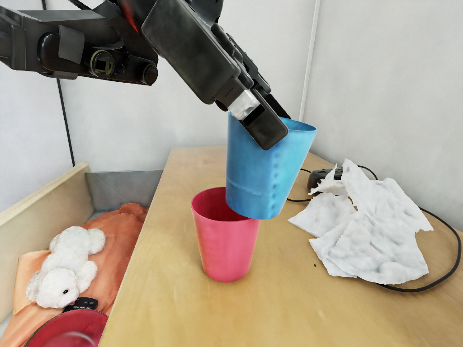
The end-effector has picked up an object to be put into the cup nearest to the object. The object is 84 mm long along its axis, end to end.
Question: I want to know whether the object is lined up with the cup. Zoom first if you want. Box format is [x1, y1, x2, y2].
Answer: [160, 50, 360, 250]
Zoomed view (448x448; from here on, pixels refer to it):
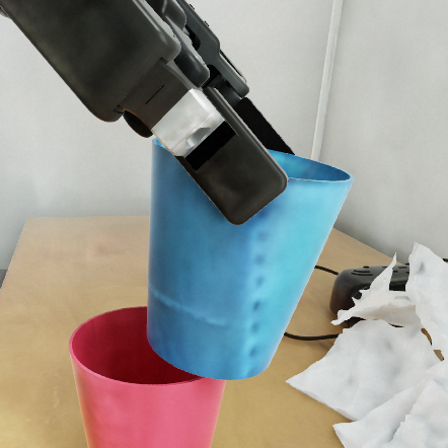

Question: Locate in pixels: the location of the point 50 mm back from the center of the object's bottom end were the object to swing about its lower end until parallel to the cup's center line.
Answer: [215, 236]

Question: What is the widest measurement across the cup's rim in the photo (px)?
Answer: 157 px

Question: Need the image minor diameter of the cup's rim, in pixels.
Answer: 77 px

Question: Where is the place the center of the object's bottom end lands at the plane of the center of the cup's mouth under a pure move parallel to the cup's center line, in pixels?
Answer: [207, 351]

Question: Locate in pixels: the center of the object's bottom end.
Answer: [208, 343]

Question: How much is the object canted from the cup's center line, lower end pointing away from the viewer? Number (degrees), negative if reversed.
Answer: 1

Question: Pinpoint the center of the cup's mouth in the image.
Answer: [151, 339]

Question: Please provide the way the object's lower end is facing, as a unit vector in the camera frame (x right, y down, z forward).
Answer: [-0.16, 0.91, 0.38]

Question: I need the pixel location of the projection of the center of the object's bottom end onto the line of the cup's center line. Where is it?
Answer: [151, 331]

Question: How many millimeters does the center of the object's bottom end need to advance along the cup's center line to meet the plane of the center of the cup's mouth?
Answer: 4 mm

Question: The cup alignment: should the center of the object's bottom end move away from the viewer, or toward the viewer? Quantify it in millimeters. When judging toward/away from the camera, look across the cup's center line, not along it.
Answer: away, 8 mm

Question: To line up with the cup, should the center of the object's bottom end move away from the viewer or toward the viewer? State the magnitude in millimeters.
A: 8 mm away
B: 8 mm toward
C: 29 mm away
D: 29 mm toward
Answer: A

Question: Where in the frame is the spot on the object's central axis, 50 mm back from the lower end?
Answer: [232, 238]

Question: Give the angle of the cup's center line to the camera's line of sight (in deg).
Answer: 61°
